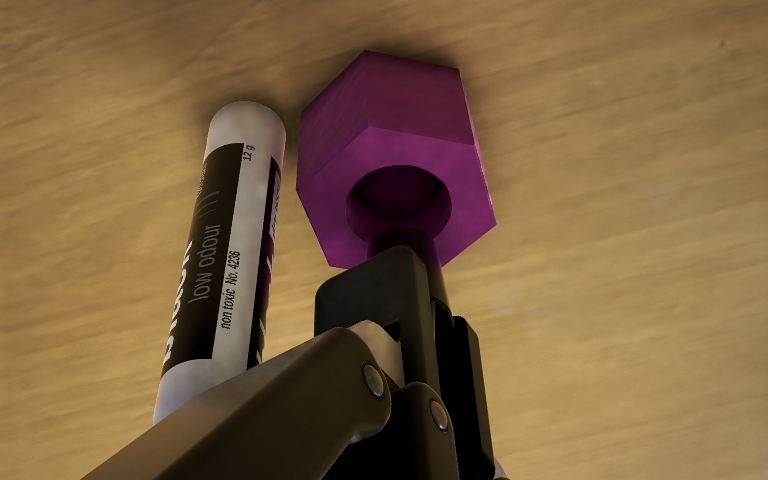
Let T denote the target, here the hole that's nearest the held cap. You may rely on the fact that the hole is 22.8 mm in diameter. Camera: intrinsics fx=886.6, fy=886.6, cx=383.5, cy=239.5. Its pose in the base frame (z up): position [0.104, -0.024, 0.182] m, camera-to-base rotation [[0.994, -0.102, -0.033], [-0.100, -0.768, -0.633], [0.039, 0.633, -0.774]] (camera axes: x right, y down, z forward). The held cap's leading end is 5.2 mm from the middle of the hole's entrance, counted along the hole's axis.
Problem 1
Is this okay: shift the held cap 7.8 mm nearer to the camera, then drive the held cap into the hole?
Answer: Yes. It's already straight, so go ahead.
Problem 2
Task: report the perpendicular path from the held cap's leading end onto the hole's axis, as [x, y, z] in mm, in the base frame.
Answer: [0.2, 7.8, 0.0]
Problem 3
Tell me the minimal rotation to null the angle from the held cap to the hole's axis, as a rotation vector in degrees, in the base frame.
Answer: [0, 1, 0]
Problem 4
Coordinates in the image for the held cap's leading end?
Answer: [402, 252]
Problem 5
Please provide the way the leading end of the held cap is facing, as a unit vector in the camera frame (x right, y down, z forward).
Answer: [-0.03, -0.64, 0.77]
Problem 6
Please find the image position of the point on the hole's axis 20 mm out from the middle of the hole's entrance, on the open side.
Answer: [403, 270]
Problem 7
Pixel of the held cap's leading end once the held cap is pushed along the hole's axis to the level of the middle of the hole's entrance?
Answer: [400, 237]
